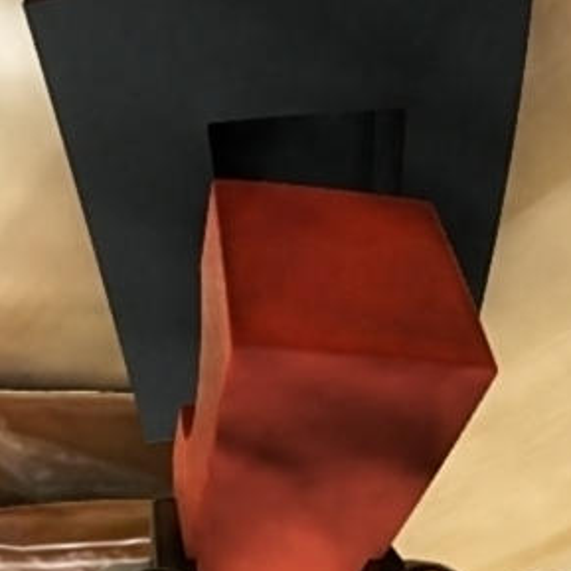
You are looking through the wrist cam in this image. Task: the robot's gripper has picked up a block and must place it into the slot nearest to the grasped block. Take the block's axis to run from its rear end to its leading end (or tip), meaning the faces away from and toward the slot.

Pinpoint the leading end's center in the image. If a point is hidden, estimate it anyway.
[284, 346]
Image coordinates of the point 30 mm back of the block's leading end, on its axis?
[302, 475]
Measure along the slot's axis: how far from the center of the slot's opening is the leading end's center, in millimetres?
24.3 mm
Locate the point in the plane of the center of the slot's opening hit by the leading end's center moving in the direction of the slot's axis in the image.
[269, 263]
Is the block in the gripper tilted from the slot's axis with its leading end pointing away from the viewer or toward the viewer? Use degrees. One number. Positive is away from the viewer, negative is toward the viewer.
+1
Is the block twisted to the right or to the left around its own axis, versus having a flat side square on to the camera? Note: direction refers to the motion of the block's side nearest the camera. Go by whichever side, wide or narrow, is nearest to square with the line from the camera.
right
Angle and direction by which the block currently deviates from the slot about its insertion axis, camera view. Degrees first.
12° clockwise
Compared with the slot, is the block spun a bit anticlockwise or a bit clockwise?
clockwise
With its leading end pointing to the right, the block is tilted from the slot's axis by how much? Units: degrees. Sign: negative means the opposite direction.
0
